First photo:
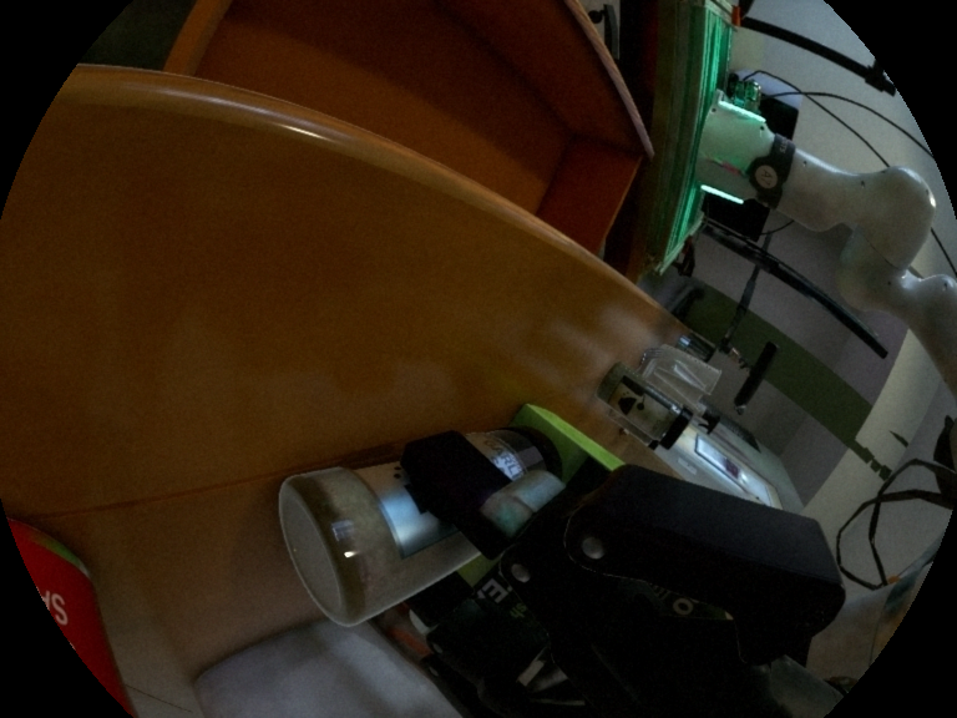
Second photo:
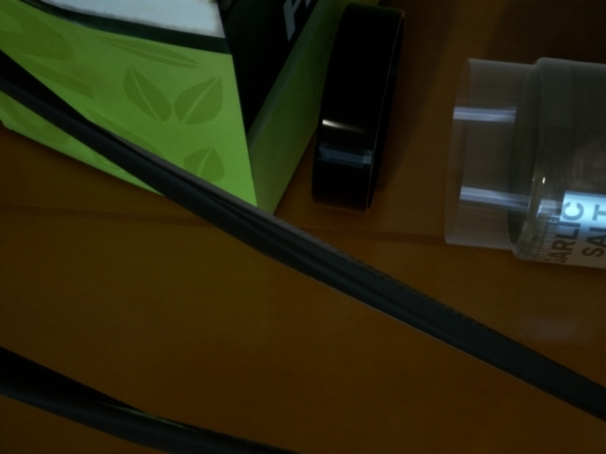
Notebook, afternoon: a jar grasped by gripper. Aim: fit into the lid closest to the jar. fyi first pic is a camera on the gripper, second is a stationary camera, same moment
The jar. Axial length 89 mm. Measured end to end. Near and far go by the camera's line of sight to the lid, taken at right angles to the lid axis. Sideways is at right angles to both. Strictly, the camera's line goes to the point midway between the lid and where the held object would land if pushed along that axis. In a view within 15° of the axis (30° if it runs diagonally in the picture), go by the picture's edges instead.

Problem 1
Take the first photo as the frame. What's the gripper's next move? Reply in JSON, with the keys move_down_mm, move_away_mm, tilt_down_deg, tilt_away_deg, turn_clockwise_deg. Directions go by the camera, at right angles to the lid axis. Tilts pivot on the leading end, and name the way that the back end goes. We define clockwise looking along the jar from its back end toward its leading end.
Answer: {"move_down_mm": -0.1, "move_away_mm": 9.0, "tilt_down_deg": -1, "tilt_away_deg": -6, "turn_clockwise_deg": 0}
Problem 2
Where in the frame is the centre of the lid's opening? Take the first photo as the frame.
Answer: (510, 473)
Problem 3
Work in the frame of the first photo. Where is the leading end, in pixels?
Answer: (507, 474)
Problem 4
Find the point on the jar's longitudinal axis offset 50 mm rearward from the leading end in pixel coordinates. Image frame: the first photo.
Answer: (417, 515)
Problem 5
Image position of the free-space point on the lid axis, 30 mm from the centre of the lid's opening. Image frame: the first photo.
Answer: (474, 489)
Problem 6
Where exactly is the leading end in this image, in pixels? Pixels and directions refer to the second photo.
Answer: (456, 151)
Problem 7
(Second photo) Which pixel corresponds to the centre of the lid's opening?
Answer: (385, 113)
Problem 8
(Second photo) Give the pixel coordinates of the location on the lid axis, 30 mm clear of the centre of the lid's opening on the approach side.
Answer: (522, 137)
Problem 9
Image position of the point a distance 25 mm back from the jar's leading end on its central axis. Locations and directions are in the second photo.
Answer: (574, 163)
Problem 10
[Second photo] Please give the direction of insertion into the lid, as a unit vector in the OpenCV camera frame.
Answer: [-0.98, -0.18, 0.09]
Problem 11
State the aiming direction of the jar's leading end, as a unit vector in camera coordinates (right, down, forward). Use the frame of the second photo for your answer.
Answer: [-0.99, -0.10, 0.02]
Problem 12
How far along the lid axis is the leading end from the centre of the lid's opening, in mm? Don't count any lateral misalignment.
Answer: 16.6 mm
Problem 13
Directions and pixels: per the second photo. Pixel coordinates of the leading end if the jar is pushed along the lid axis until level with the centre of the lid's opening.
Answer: (379, 137)
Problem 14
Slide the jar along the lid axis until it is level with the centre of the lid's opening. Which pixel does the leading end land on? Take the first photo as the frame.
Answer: (525, 466)
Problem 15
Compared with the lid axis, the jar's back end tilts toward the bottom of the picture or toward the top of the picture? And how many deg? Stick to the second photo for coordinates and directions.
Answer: up, 4 degrees
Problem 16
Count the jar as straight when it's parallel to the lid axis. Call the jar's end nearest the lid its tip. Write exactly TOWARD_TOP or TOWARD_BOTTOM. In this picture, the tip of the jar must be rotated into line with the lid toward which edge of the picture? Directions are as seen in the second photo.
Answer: TOWARD_TOP
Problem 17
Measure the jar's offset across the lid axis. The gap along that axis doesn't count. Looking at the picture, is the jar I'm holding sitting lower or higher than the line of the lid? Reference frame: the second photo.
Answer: lower
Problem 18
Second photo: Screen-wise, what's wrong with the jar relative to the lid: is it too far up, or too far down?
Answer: It's too far down on the screen.
